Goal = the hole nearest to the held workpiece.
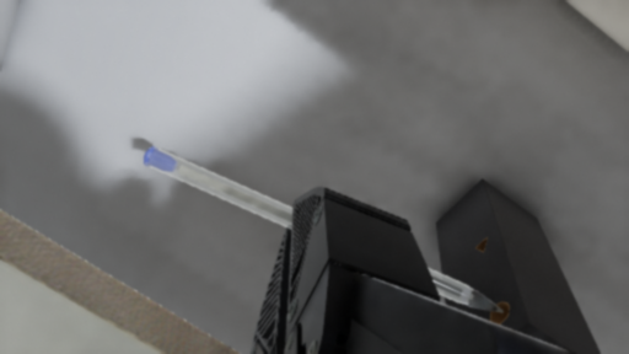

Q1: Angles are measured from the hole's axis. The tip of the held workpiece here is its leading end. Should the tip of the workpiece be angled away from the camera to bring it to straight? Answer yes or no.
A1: yes

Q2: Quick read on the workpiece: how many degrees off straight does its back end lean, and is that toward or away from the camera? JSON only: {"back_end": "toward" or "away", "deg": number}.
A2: {"back_end": "away", "deg": 7}

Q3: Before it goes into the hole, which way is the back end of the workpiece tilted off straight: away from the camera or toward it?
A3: The back end is tilted 7° away from the camera.

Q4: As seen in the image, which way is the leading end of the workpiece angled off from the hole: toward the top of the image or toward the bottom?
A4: top

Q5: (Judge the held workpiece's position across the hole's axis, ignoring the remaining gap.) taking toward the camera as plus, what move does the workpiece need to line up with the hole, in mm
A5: -4.0 mm

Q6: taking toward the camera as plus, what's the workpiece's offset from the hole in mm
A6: +4.0 mm
